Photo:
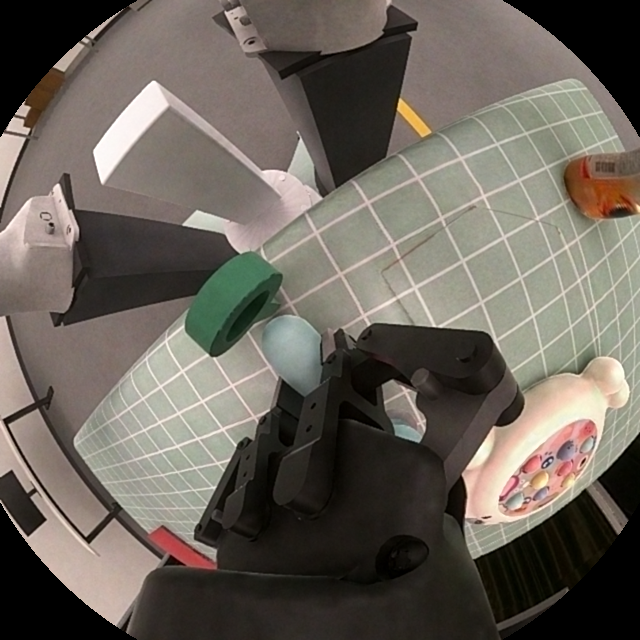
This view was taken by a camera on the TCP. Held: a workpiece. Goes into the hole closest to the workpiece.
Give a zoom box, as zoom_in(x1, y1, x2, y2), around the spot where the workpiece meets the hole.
zoom_in(190, 270, 350, 430)
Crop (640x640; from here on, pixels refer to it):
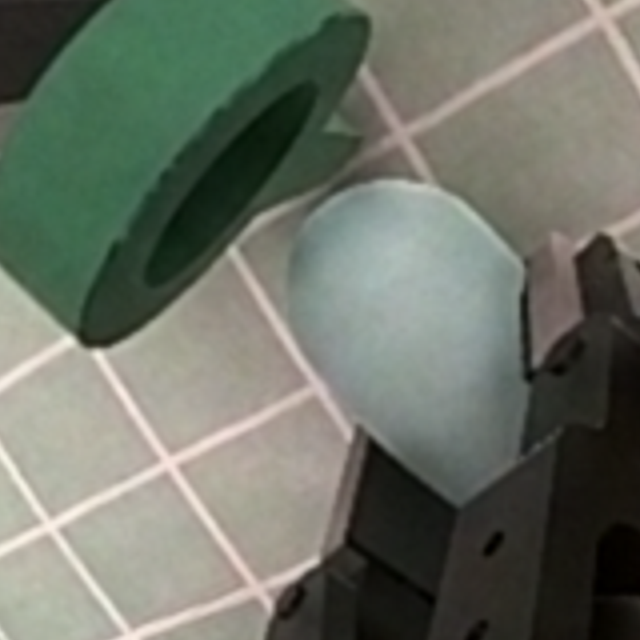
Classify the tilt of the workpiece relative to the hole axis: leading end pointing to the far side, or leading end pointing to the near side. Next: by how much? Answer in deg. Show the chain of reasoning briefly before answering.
If it were straight, the workpiece would be seen about 82° from end-on
It's seen about 78° from end-on
Its rear end leans 82 - 78 = 4° to the near side, so its leading end points to the far side
Answer: 4° to the far side
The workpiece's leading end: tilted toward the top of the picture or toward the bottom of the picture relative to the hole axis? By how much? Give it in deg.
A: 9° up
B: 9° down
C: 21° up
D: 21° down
A
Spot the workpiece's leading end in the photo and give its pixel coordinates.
(320, 208)
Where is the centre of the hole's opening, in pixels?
(232, 186)
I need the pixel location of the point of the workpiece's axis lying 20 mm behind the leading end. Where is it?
(413, 314)
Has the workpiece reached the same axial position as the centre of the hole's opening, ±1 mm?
No
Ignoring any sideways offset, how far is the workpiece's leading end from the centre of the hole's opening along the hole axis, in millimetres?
11.0 mm
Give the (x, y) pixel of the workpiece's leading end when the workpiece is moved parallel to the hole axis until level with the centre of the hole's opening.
(262, 159)
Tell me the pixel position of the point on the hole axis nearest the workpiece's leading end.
(291, 237)
